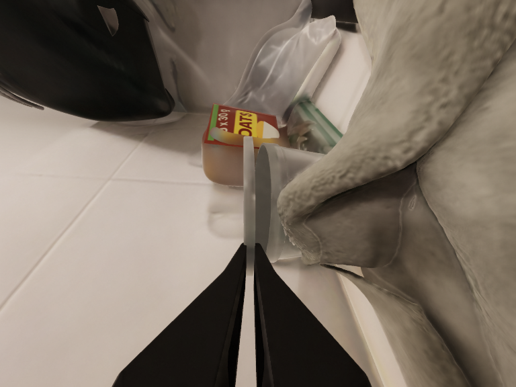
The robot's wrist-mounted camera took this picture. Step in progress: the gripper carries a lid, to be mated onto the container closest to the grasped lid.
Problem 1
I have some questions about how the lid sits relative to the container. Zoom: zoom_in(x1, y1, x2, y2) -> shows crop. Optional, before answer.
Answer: zoom_in(150, 90, 420, 360)
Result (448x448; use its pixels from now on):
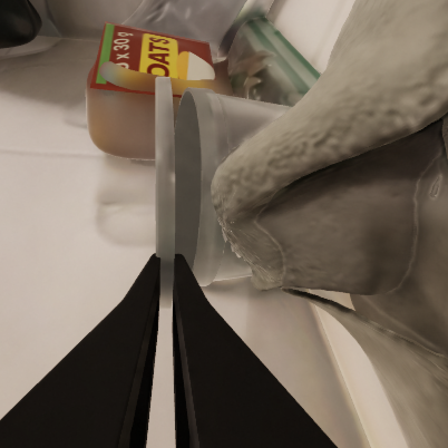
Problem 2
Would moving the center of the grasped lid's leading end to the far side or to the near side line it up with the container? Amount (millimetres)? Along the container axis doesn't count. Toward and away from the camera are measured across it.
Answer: Can't tell exactly from this view: somewhere between 3.0 mm to the near side and 16.0 mm to the far side. A closer look or another angle would help.
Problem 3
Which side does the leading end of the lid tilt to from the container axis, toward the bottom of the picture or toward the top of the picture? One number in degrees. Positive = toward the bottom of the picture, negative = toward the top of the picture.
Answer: -1
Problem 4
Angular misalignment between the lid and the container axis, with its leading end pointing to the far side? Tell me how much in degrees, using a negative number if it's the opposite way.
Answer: -3
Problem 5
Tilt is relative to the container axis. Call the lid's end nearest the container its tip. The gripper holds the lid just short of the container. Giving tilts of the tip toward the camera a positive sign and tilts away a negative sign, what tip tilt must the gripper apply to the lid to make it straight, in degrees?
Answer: -3°
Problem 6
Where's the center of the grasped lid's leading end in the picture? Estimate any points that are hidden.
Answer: (167, 190)
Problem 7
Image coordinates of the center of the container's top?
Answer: (181, 185)
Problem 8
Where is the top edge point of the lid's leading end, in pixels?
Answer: (167, 84)
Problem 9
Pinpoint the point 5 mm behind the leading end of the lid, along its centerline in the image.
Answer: (158, 190)
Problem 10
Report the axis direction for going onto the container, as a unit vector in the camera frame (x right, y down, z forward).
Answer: [0.99, 0.03, 0.14]
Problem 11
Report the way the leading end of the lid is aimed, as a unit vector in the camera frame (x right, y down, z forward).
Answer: [1.00, 0.00, 0.09]
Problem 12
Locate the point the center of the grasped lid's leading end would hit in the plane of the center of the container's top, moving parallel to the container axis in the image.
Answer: (184, 190)
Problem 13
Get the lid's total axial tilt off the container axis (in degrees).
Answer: 4°
